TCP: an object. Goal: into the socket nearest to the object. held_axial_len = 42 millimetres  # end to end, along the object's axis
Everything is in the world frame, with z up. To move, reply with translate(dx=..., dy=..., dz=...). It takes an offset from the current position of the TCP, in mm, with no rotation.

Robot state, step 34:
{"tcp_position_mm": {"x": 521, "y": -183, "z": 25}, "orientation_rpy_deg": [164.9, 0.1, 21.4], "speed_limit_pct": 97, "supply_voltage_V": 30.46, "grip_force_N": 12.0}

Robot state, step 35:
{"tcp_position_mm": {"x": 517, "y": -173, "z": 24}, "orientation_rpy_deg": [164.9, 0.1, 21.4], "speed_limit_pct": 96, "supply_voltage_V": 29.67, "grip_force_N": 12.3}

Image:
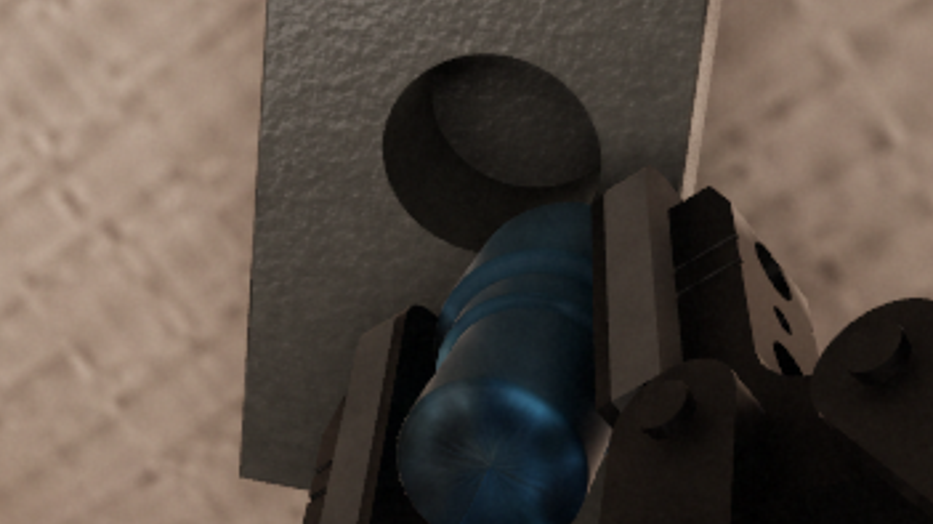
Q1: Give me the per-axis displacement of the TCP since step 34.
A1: {"x": -4, "y": 10, "z": -1}
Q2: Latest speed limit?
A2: 96%
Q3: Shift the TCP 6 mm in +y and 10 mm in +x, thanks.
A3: translate(dx=10, dy=6, dz=0)
